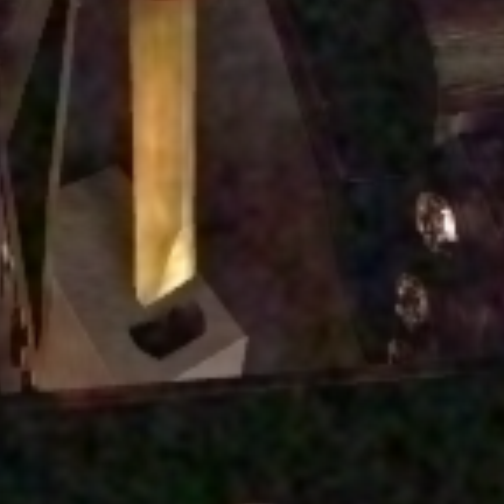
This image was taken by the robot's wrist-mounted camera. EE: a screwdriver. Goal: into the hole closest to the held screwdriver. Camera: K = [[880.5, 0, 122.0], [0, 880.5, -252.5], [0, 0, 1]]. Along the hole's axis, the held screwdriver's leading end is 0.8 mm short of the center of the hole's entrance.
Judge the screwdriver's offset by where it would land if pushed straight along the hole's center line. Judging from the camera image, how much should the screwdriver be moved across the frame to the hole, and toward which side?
1.2 mm toward the right
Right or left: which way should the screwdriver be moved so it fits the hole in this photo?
right
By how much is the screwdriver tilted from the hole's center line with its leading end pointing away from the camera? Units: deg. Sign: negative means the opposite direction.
1
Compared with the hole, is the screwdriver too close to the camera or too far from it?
Too far
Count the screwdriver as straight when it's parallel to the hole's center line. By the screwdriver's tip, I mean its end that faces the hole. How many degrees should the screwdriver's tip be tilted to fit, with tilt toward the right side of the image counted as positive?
-6°
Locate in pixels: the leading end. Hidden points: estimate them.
(165, 287)
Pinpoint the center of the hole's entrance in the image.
(166, 322)
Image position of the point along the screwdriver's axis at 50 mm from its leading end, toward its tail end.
(163, 87)
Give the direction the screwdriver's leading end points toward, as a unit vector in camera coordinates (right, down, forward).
[0.02, 0.94, 0.35]
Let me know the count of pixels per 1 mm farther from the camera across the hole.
4.8
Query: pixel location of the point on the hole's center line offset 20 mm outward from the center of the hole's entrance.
(176, 245)
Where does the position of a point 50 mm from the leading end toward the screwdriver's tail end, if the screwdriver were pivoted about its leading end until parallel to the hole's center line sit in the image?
(190, 86)
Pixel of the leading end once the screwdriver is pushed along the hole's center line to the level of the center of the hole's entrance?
(164, 290)
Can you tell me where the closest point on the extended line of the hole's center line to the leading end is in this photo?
(167, 319)
